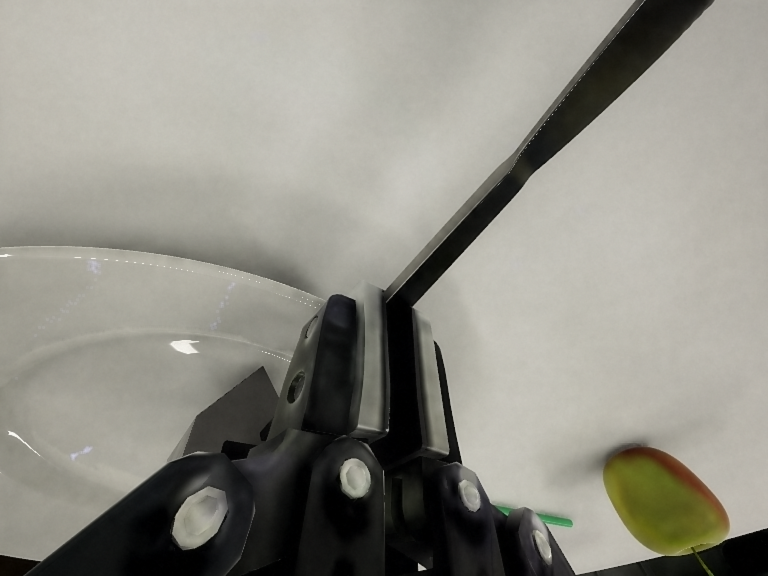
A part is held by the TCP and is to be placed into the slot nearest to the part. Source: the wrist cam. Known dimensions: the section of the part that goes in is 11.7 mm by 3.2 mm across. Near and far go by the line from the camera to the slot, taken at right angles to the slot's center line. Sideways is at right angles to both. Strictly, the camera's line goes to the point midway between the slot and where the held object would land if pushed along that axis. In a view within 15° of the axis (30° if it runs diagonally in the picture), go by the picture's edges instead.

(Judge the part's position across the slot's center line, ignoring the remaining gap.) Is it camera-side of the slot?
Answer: No.
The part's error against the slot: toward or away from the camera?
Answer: Away
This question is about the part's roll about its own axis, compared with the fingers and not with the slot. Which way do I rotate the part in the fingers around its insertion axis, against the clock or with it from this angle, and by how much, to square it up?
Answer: With the clock, 24°
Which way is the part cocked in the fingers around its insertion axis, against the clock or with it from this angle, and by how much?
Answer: Against the clock, 24°
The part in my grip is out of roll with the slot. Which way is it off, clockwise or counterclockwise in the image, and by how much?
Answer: Counterclockwise, by 22°.
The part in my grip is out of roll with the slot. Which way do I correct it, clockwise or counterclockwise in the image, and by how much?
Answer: Clockwise, by 22°.
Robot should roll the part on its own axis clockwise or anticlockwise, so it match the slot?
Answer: clockwise
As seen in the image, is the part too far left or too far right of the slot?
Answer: Too far right
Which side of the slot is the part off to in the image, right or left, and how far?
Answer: Right, 2.5 mm
